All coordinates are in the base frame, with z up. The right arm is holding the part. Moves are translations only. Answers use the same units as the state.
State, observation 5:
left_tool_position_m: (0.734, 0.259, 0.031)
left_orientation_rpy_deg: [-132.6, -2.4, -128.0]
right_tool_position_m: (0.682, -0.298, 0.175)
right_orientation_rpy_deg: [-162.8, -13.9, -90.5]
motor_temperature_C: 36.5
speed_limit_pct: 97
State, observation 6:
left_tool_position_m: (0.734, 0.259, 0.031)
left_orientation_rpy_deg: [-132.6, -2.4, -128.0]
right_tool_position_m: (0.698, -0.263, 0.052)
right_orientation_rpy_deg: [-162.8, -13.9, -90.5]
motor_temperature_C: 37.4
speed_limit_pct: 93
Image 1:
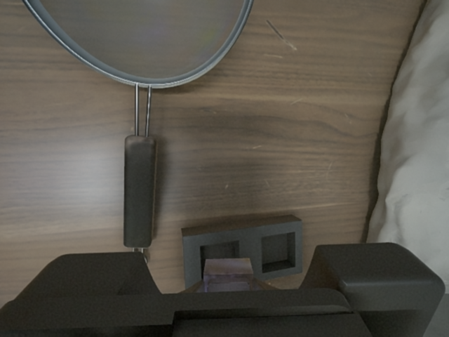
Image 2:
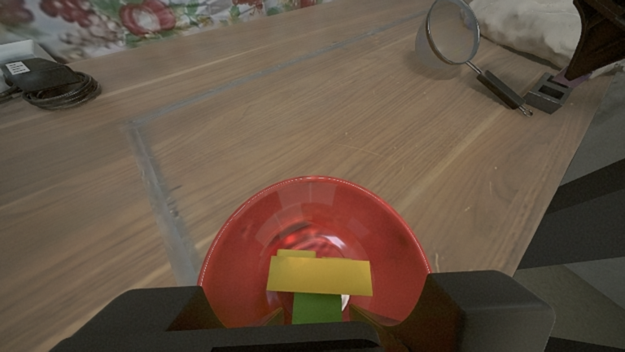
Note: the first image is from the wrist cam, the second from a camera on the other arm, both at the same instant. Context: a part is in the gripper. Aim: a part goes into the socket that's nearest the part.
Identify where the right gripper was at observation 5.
(0.682, -0.298, 0.175)
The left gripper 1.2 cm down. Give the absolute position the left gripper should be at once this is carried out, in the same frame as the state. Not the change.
(0.734, 0.259, 0.019)
